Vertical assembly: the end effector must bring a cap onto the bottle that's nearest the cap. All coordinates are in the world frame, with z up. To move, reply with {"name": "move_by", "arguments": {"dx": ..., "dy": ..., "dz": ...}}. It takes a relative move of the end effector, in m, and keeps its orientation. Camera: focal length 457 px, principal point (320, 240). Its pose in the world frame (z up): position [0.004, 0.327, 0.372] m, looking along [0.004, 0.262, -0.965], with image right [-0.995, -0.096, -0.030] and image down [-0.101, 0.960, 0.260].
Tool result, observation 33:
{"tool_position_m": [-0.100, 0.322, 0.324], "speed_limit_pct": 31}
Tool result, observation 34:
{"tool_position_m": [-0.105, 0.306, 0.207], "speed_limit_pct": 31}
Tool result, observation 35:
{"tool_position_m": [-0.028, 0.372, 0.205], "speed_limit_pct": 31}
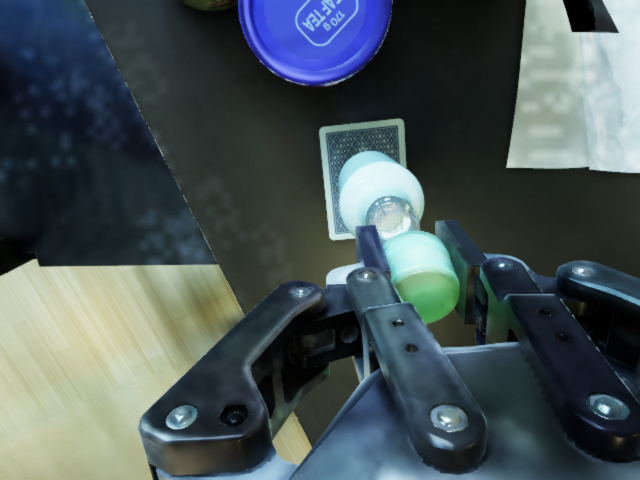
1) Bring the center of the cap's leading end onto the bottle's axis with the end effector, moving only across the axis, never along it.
{"name": "move_by", "arguments": {"dx": 0.001, "dy": -0.002, "dz": 0.000}}

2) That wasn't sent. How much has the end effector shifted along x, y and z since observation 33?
[0.072, 0.050, -0.119]

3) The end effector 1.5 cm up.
{"name": "move_by", "arguments": {"dx": 0.000, "dy": 0.000, "dz": 0.015}}
